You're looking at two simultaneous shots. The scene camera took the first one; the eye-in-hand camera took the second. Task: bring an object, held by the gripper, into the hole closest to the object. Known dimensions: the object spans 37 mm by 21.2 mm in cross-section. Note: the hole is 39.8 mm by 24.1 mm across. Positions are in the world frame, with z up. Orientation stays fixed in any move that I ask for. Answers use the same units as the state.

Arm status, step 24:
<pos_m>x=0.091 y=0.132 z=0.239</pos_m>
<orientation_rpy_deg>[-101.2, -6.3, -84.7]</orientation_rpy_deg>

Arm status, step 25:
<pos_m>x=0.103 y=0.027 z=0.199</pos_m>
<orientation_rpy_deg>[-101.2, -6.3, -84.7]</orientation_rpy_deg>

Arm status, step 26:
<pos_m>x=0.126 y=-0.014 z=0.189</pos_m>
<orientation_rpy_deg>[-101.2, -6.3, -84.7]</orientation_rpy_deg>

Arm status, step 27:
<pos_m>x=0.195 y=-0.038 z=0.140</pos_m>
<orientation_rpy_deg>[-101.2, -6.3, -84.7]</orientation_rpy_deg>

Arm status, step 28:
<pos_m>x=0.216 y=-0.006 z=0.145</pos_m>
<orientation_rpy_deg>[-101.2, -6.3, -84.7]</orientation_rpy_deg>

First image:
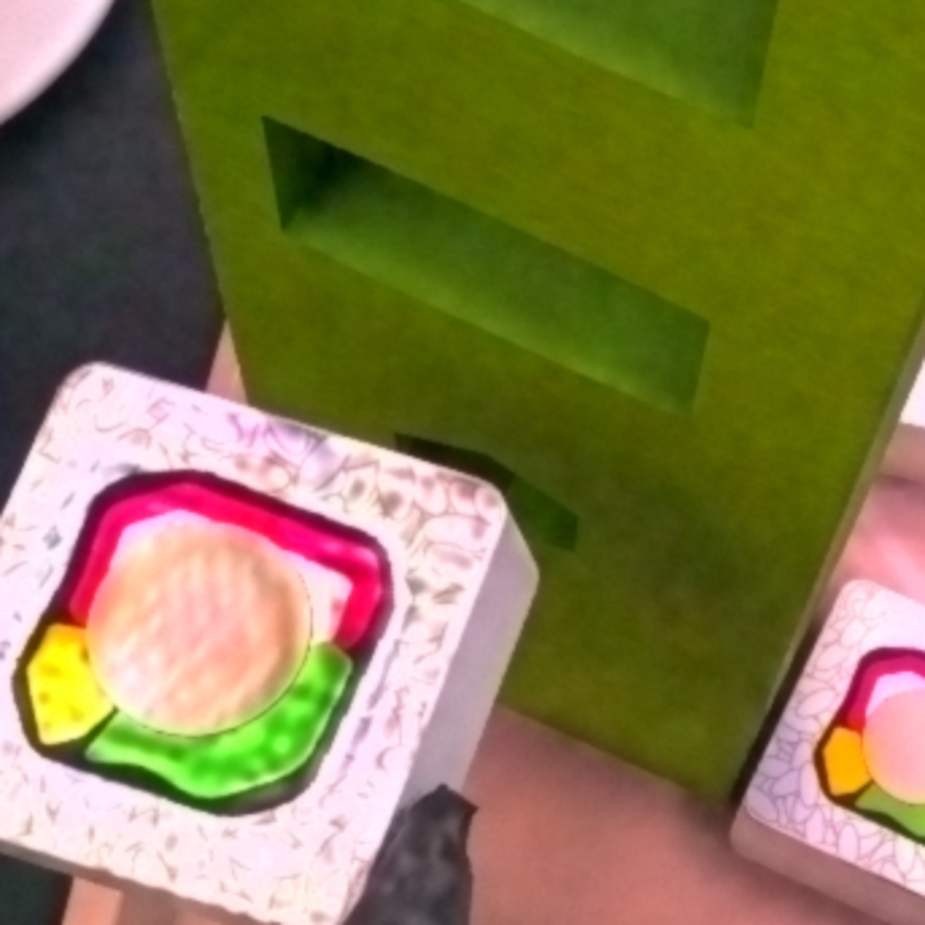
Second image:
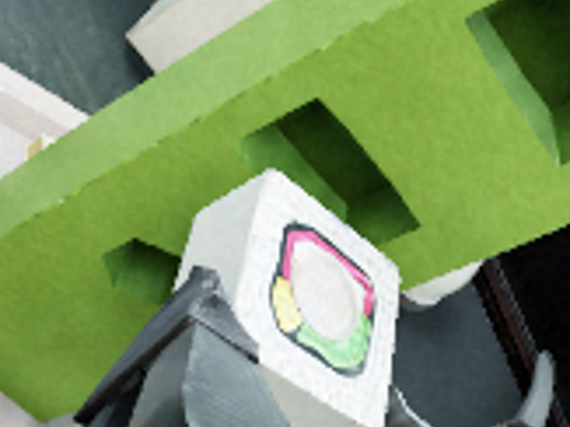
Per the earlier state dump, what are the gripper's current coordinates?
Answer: x=0.216 y=-0.006 z=0.145
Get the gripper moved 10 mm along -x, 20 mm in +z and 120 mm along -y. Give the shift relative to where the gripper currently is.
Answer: x=-0.010 y=-0.120 z=0.020
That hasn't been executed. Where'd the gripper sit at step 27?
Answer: x=0.195 y=-0.038 z=0.140
